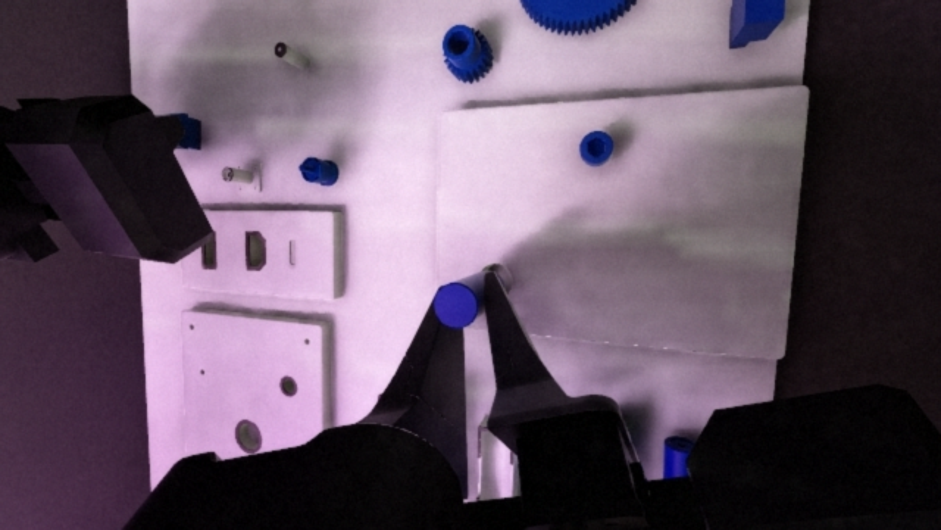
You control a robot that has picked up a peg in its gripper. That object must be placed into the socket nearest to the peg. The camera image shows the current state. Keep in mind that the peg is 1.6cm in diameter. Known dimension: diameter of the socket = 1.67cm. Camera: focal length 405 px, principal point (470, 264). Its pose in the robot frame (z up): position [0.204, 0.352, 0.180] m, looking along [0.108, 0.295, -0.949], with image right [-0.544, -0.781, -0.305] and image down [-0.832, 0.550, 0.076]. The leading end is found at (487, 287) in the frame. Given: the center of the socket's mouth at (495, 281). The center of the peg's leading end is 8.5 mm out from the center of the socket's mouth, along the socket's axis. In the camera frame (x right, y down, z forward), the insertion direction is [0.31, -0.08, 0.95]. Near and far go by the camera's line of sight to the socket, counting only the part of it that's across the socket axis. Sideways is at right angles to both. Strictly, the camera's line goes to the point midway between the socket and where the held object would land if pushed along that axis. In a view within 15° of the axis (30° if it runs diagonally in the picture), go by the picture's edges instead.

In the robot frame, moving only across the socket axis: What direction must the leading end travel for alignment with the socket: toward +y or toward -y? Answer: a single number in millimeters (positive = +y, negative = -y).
-2.2

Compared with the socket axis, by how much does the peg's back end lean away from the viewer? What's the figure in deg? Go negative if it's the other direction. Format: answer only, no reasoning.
-2

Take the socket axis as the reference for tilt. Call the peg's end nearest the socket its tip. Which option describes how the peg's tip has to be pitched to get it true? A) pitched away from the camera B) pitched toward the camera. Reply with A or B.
B

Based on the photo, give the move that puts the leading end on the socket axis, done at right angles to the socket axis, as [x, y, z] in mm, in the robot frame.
[0.8, -2.2, 0.0]

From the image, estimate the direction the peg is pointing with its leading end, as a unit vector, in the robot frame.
[0.02, 0.03, -1.00]

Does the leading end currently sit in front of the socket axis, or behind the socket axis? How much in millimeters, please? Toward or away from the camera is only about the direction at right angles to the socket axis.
Behind, 2.0 mm
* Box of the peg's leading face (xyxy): [471, 270, 505, 304]
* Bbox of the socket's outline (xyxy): [478, 263, 512, 298]
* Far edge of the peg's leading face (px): (472, 294)
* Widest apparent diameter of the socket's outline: 35 px
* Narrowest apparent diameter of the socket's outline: 34 px
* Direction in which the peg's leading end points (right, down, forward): [0.27, -0.08, 0.96]
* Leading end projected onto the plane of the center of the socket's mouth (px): (492, 285)
